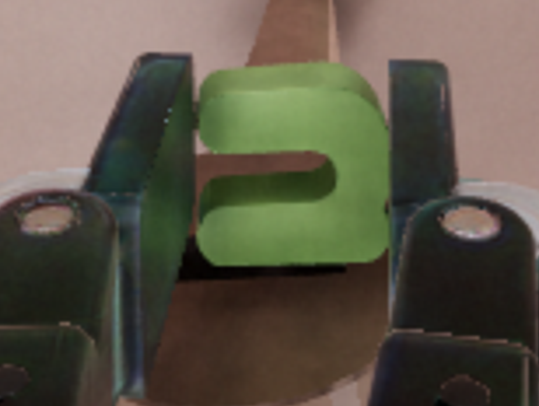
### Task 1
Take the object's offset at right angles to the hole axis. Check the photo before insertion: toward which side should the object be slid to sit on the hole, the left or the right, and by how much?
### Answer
The left, 6.0 mm
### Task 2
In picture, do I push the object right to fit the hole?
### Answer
No
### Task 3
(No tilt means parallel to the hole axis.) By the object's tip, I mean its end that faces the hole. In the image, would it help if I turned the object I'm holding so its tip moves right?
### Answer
Yes
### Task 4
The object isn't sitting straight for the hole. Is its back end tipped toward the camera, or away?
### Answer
Away
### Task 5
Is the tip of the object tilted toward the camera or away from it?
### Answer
toward
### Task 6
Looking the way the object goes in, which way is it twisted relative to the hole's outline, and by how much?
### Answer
Counterclockwise, 9°
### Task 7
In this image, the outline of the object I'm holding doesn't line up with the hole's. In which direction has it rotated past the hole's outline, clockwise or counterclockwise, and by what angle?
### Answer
Counterclockwise, 9°.
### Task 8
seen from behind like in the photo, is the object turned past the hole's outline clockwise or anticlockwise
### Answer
anticlockwise
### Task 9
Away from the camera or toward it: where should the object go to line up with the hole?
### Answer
Away from it
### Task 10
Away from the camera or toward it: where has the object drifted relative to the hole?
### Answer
Toward it
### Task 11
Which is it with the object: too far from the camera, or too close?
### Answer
Too close to the camera, 8.4 mm.
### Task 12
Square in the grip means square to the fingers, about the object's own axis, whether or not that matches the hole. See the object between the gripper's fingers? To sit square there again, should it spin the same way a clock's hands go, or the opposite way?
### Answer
It should spin the same way as a clock's hands, by 6°.
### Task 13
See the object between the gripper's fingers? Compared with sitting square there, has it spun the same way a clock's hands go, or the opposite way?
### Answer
It has spun the opposite way to a clock's hands, by 6°.
